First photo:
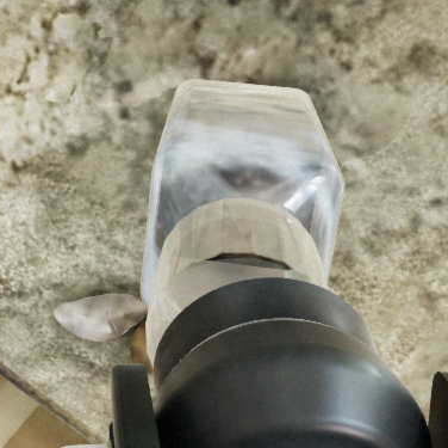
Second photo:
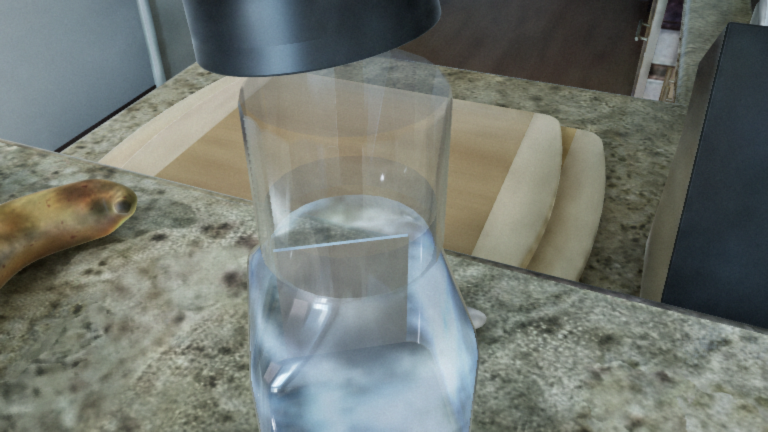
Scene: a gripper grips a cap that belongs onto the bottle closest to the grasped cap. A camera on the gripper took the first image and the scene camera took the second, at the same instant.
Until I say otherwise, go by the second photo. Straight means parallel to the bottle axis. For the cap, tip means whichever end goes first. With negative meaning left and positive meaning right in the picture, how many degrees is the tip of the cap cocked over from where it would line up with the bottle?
9°

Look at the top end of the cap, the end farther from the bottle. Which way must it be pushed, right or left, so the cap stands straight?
Right

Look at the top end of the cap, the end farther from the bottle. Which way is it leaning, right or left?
Left

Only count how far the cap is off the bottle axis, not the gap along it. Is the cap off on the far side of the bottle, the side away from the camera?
No

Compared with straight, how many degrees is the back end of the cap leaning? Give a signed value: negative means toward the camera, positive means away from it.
+7°

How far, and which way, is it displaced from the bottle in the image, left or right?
5 mm left
